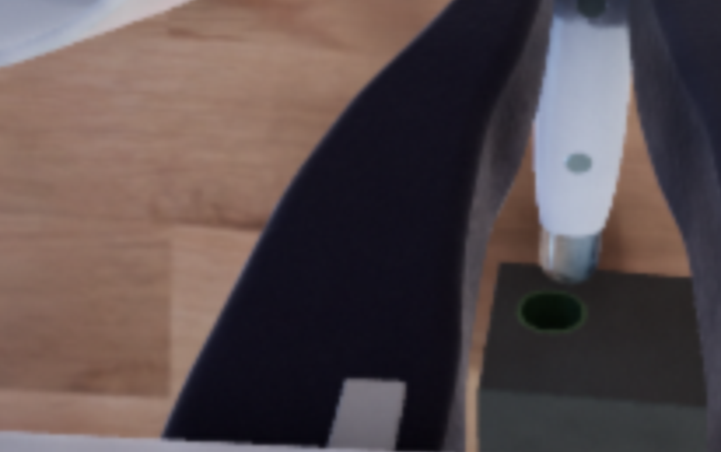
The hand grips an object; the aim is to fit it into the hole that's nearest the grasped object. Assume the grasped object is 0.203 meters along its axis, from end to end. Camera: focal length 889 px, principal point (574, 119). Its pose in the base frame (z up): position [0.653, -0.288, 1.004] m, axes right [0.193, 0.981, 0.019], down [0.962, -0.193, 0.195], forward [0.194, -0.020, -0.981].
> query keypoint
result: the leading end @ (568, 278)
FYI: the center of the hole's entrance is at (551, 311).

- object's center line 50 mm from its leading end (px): (582, 91)
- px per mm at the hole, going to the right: 4.4
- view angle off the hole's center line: 41°
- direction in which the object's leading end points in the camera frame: [-0.06, 0.79, 0.60]
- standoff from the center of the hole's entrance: 11.1 mm
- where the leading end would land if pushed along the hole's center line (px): (565, 312)
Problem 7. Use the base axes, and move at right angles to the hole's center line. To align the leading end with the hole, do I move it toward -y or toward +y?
-y
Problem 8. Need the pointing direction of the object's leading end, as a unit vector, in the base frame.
[0.87, -0.22, -0.44]
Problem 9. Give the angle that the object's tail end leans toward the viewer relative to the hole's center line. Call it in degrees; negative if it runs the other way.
1
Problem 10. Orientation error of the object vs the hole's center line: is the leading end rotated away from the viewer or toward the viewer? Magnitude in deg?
away, 1°
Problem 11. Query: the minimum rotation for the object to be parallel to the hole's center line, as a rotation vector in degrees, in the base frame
[0, -1, 0]
